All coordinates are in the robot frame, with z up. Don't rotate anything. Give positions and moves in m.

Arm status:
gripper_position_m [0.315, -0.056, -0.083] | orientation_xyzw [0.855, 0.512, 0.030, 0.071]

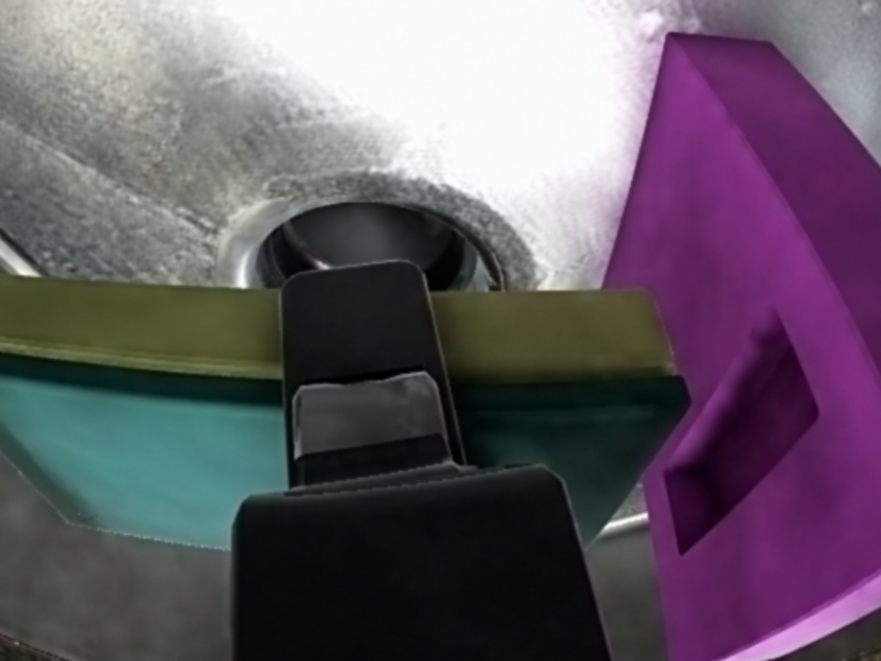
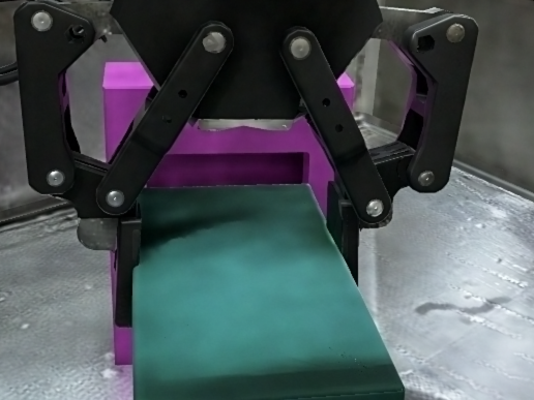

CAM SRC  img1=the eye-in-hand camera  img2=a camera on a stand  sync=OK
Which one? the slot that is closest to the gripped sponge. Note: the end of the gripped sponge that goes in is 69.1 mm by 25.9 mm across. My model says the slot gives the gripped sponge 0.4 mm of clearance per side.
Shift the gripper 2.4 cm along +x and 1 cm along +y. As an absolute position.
[0.339, -0.046, -0.083]
